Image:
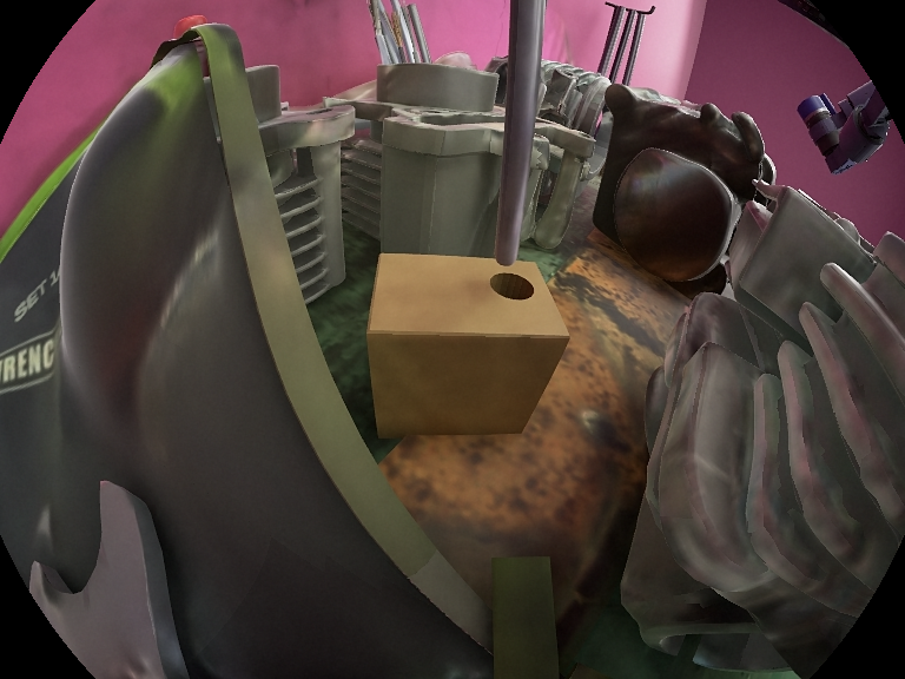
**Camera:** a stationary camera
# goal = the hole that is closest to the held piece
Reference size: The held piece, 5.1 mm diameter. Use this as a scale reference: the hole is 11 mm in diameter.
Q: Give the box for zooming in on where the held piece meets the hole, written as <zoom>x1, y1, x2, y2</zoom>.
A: <zoom>400, 90, 620, 310</zoom>
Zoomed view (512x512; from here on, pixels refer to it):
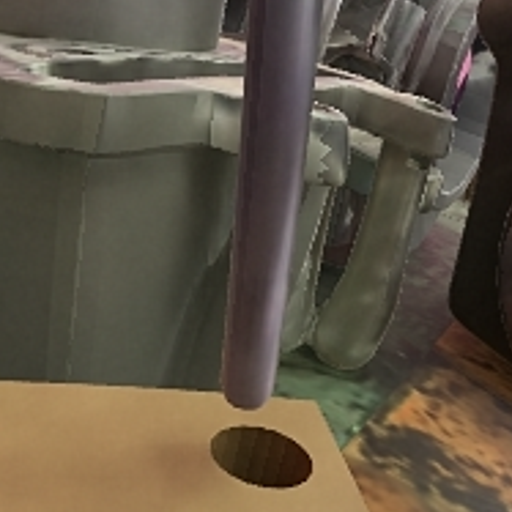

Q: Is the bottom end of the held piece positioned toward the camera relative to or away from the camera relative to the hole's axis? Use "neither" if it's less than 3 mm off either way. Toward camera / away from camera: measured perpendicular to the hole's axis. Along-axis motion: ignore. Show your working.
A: Lower end at (246, 394), hole at (261, 455)
Gap along the axis ≈ 7.9 mm
Pushed straight in, it lands at (230, 460)
Its miss has a component of 12.6 px toward the camera
Scale that way ≈ 5.38 px/mm
Offset = 12.6 / 5.38 = 2.3 mm
Answer: neither

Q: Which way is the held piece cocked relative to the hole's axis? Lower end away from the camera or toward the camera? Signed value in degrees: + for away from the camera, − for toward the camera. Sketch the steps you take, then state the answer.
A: If it were straight, the held piece would be seen about 61° from end-on
It's seen about 48° from end-on
Its back end leans 61 - 48 = 13° toward the camera, so its lower end points away from the camera
Answer: +13

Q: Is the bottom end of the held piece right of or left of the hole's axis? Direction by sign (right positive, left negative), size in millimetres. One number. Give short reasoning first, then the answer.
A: Lower end at (246, 394), hole at (261, 455)
Gap along the axis ≈ 7.9 mm
Pushed straight in, it lands at (230, 460)
Its miss has a component of 29.2 px left
Scale that way ≈ 9.72 px/mm
Offset = 29.2 / 9.72 = 3.0 mm
Answer: -3.0

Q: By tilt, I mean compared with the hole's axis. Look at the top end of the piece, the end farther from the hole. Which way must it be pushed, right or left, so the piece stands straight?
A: Right

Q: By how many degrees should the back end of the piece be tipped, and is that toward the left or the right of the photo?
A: 4°, toward the right.
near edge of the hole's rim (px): (254, 485)
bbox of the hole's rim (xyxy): [209, 425, 313, 488]
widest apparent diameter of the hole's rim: 106 px
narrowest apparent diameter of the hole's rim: 58 px
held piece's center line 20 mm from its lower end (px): (266, 212)
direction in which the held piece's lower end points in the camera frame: [0.02, 0.56, 0.83]
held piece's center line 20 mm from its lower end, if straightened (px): (291, 197)
